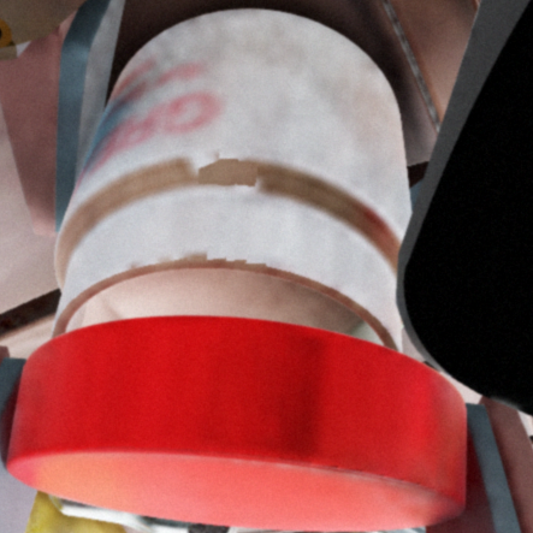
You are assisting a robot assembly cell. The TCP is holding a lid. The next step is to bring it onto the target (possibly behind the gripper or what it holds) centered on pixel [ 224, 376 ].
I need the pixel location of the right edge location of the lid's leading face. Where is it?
(451, 429)
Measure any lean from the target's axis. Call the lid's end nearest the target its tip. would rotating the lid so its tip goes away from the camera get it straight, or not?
yes
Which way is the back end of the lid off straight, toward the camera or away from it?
Away from the camera, by 11°.
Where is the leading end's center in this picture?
(243, 407)
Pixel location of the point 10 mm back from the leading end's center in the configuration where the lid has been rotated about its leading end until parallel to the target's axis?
(237, 480)
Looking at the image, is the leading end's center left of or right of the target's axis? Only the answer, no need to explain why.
Right
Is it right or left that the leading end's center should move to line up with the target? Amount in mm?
2.9 mm left
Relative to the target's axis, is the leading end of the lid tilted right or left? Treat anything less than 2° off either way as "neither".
neither
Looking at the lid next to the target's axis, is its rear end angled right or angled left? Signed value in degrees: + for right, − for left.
-1
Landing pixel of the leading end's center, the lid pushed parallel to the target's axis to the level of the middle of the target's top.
(247, 350)
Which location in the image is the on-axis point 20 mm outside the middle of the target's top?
(212, 508)
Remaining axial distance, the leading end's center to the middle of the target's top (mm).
8.6 mm
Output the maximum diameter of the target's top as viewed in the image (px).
353
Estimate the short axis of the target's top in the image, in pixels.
185
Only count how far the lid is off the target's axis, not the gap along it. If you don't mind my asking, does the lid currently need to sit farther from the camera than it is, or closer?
farther
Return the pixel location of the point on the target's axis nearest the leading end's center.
(219, 430)
